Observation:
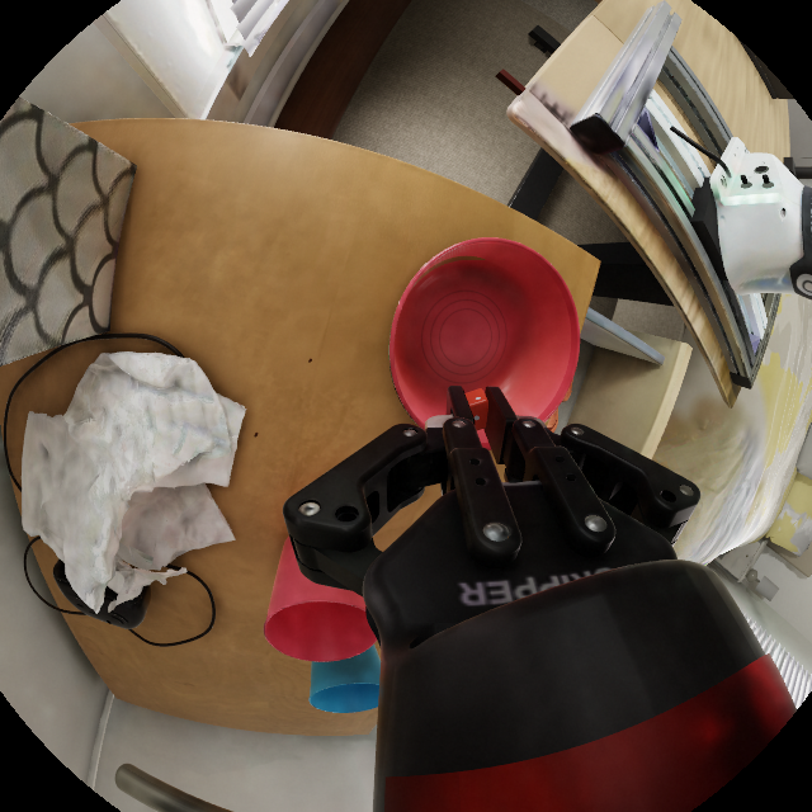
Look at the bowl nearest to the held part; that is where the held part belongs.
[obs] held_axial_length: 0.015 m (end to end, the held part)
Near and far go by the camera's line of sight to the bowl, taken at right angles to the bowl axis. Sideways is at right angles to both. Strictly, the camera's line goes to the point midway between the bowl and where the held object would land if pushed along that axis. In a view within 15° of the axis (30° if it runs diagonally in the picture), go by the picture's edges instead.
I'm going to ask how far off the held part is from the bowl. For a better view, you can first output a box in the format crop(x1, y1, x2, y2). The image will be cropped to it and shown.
crop(280, 140, 780, 640)
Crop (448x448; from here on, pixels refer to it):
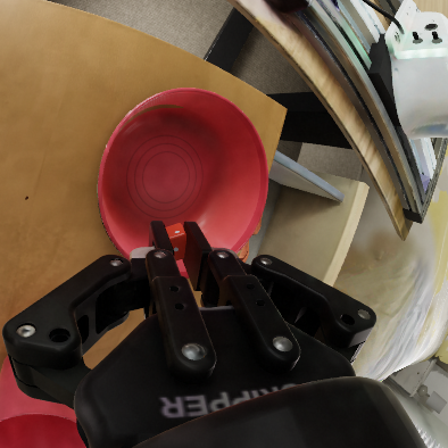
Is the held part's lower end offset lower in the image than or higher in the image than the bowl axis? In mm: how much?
32.5 mm lower
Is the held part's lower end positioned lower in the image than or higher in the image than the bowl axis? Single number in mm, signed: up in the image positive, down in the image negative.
-32.5
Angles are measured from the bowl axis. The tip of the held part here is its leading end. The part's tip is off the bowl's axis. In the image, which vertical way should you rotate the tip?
Down
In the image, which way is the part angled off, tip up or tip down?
Tip up
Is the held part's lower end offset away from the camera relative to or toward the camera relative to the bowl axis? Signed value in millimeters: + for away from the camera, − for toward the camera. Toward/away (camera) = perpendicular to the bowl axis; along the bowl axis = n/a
-4.8
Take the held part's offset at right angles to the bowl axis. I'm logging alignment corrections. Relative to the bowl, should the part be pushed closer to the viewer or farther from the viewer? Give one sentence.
It should be pushed farther from the viewer.
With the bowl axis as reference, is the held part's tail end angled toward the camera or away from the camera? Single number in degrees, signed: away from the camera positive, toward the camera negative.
-10
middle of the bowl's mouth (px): (195, 187)
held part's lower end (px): (171, 237)
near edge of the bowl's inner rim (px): (112, 140)
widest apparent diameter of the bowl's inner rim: 186 px
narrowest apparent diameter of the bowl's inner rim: 162 px
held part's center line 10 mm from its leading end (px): (174, 245)
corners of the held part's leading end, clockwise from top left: (155, 230), (180, 221), (187, 244), (162, 252)
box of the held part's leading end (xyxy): [155, 221, 187, 252]
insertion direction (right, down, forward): [-0.23, -0.32, 0.92]
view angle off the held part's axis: 27°
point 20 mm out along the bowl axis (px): (212, 194)
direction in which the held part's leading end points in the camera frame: [0.01, -0.43, 0.90]
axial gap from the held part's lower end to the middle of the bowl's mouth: 11.1 mm
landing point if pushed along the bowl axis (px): (164, 231)
